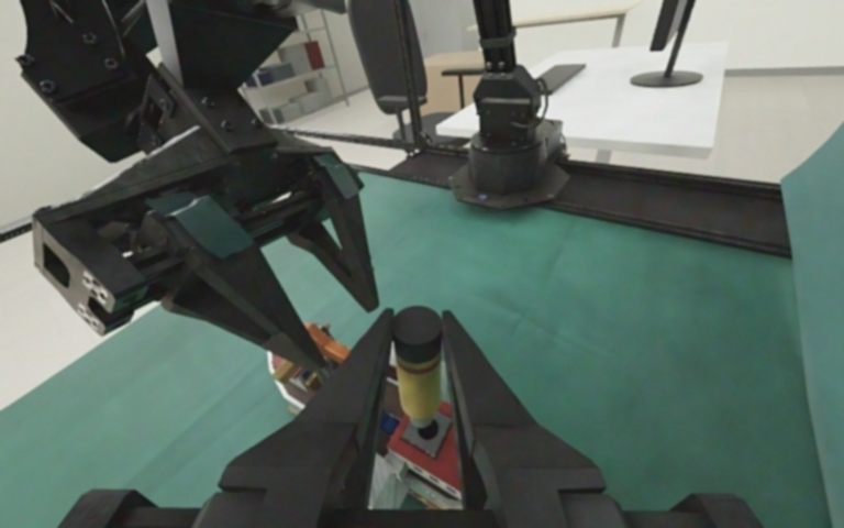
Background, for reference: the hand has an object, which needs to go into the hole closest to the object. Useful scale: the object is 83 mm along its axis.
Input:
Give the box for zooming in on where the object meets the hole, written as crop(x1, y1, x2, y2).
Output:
crop(350, 360, 480, 490)
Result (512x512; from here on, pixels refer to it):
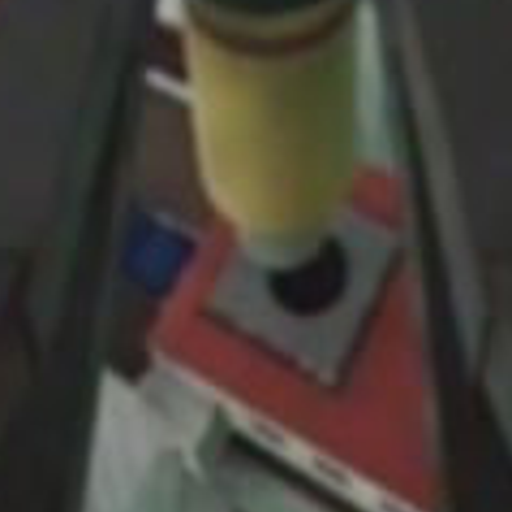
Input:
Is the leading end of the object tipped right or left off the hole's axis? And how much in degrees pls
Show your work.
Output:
Leading end at [283, 229]
50 mm back along its center line: [272, 34]
If it were straight, that would be at [226, 54]
The difference has a component of 50.6 px right
At about 8.06 px/mm, that's 50.6 / 8.06 = 6.3 mm
Its back end leans asin(6.3 / 50) = 7° that way, so its leading end points left
=> 7° left
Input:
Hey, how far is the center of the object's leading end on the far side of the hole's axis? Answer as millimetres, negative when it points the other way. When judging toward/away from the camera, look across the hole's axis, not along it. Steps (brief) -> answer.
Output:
Leading end at [283, 229], hole at [307, 270]
Gap along the axis ≈ 32.8 mm
Pushed straight in, it lands at [310, 314]
Its miss has a component of 41.8 px towards the camera
Scale that way ≈ 6.18 px/mm
Offset = 41.8 / 6.18 = 6.8 mm
=> -6.8
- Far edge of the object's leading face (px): [270, 189]
